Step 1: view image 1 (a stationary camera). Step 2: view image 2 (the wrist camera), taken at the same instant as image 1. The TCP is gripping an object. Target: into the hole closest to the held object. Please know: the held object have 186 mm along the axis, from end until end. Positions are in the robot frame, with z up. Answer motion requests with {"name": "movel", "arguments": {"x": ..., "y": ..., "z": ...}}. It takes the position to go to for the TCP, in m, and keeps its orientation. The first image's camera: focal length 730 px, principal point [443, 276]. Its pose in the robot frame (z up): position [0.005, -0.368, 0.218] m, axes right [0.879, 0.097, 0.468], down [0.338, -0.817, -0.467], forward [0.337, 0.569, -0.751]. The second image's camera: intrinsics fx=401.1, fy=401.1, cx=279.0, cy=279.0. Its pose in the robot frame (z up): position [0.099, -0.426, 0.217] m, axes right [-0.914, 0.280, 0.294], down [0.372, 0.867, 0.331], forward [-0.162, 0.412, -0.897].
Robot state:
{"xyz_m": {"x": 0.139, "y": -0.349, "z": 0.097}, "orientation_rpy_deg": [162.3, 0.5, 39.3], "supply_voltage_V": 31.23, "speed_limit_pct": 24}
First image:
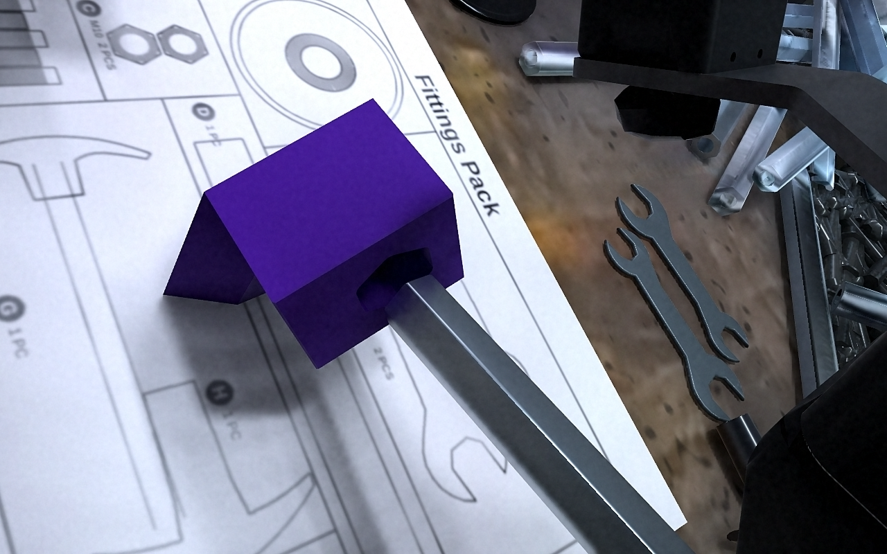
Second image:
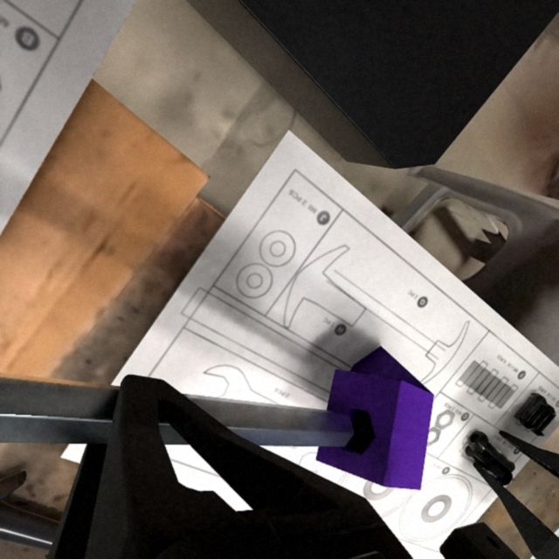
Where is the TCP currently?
{"x": 0.139, "y": -0.349, "z": 0.097}

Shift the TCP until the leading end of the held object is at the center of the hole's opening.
{"name": "movel", "arguments": {"x": 0.133, "y": -0.348, "z": 0.101}}
